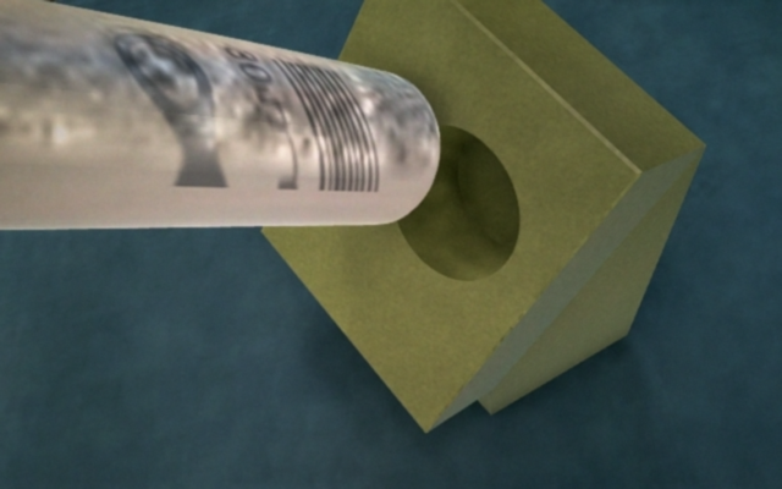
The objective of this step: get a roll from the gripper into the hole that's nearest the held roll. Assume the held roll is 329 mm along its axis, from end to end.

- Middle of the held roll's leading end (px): (385, 149)
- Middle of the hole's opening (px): (451, 205)
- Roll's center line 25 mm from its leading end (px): (306, 141)
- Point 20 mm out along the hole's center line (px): (395, 226)
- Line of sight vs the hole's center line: 41 deg
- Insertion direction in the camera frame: [0.67, -0.26, 0.70]
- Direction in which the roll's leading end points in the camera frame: [0.66, -0.02, 0.75]
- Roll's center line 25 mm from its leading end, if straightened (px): (306, 169)
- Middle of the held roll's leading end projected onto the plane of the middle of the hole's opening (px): (403, 144)
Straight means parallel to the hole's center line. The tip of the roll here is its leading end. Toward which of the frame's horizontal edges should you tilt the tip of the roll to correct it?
Toward the top edge
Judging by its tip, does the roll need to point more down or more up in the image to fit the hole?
up
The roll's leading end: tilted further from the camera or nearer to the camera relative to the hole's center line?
Further
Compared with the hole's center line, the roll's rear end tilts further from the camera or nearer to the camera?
Nearer
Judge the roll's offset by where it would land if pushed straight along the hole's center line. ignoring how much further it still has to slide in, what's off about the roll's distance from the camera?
it's too far
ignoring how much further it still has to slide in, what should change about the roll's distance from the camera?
make it closer
